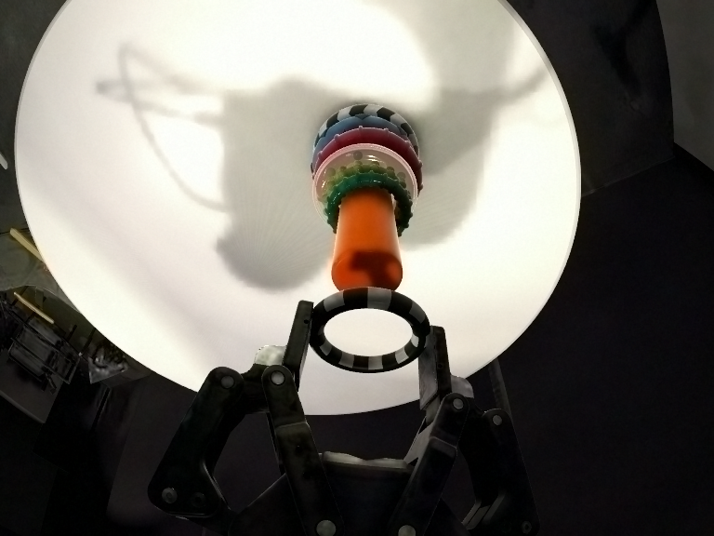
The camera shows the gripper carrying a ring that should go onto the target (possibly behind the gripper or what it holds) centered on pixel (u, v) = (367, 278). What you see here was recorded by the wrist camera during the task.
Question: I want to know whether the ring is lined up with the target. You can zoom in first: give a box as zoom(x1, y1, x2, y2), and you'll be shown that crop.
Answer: zoom(270, 200, 470, 400)
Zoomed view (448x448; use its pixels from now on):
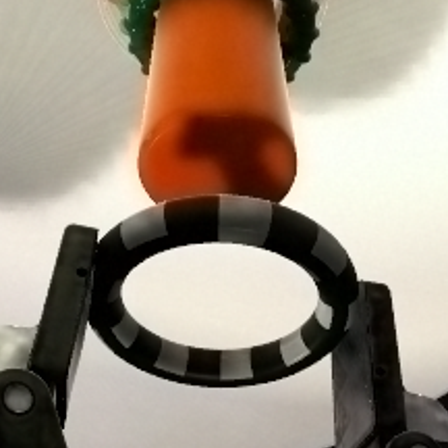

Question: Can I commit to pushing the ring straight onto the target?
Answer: Yes. It's lined up and straight, so push it straight on.
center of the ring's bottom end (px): (220, 285)
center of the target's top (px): (217, 176)
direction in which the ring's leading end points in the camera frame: [0.04, -0.64, 0.76]
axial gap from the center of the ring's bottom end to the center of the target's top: 3.28 cm
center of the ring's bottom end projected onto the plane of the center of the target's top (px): (219, 182)
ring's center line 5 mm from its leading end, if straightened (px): (220, 303)
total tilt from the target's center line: 2 degrees
